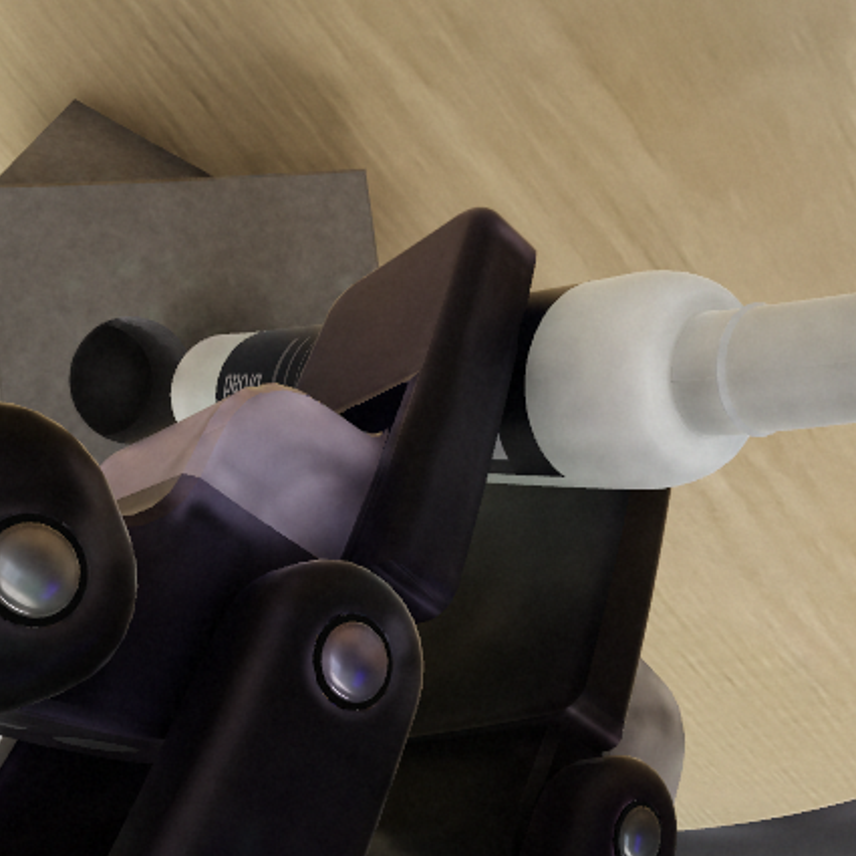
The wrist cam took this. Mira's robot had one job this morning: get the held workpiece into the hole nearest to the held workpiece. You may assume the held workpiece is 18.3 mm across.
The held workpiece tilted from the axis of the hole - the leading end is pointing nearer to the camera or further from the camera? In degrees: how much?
0°

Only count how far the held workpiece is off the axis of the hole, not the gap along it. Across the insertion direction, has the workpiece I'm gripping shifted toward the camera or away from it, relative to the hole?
It has shifted away from the camera.

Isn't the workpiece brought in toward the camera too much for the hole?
No
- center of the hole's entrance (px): (133, 380)
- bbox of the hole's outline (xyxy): [69, 316, 194, 444]
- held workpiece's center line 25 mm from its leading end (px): (302, 395)
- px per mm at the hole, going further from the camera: 6.5
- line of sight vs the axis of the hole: 16°
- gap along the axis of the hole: 5.3 mm
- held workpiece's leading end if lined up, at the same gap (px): (143, 380)
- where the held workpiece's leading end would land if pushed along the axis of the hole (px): (215, 394)
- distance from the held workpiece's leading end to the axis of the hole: 13.2 mm
